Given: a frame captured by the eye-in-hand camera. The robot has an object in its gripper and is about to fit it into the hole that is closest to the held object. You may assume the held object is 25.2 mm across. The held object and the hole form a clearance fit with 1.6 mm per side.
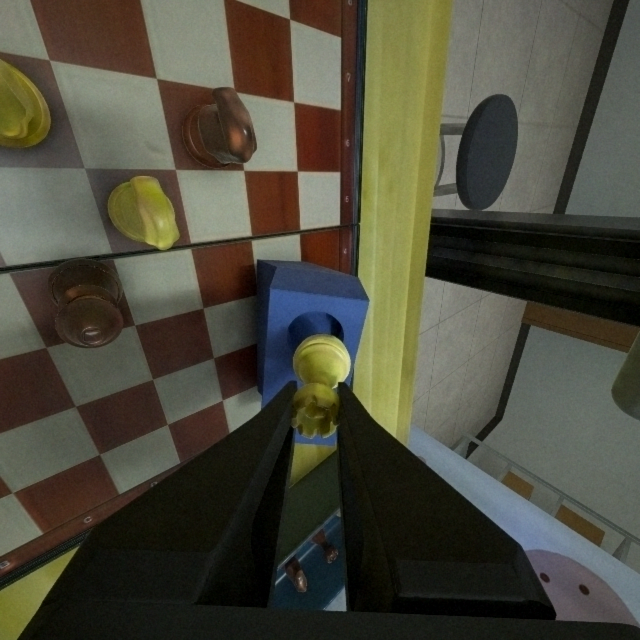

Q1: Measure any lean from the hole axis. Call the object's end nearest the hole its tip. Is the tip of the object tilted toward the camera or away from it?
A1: away
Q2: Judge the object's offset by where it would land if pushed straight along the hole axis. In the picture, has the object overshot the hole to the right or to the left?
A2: It has overshot to the right.
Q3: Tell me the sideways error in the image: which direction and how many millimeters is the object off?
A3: Right, 3 mm
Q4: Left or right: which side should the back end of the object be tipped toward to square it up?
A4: Right
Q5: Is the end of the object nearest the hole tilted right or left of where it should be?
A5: right
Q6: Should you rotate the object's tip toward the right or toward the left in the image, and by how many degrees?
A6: Toward the left, 6°
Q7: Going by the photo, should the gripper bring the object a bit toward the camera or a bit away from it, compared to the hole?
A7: A bit toward the camera, 3 mm.
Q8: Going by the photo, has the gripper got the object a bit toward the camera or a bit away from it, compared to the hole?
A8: A bit away from the camera, 3 mm.
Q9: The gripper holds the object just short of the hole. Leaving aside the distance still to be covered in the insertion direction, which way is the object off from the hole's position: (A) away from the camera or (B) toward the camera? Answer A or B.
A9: A
